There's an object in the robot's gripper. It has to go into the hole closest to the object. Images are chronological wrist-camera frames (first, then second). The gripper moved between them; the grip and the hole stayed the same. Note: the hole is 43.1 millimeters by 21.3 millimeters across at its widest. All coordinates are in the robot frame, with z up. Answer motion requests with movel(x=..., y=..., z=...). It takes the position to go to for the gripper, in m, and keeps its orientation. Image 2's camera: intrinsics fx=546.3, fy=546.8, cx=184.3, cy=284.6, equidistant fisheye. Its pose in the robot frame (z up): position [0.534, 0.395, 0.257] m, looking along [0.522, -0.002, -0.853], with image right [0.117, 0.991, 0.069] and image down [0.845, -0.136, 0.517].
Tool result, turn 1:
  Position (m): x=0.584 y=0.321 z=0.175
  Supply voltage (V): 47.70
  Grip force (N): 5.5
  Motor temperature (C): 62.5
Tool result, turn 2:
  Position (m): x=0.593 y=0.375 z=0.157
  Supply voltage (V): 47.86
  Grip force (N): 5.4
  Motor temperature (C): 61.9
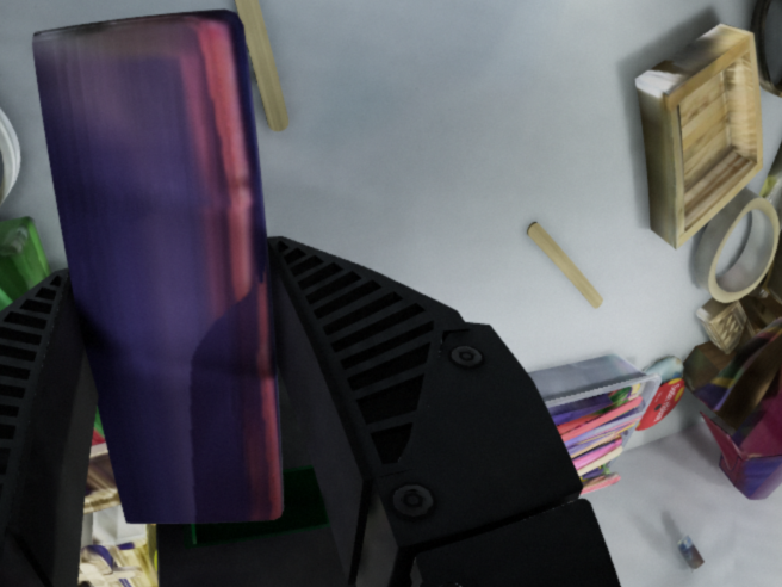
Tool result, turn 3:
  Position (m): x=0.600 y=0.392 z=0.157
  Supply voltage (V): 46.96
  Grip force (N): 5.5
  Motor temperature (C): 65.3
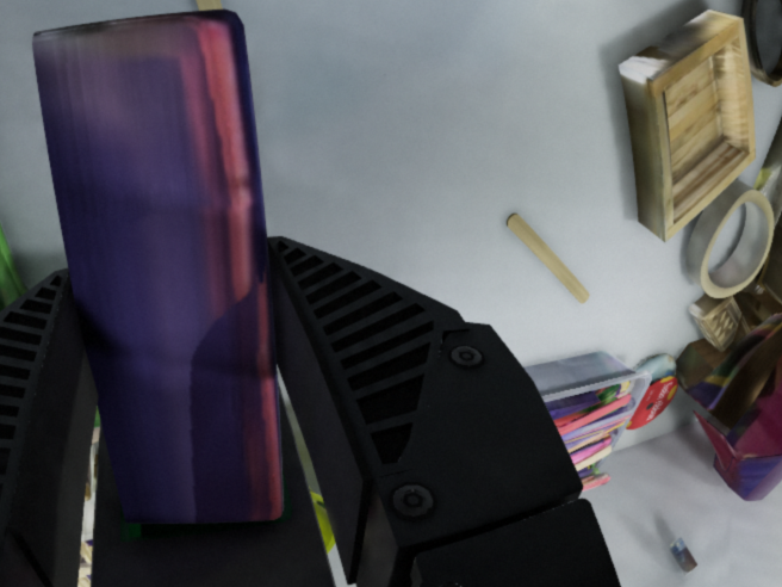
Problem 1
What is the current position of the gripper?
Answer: x=0.600 y=0.392 z=0.157

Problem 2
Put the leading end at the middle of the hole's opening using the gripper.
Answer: movel(x=0.602, y=0.392, z=0.155)

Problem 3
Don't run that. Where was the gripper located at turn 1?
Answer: x=0.584 y=0.321 z=0.175
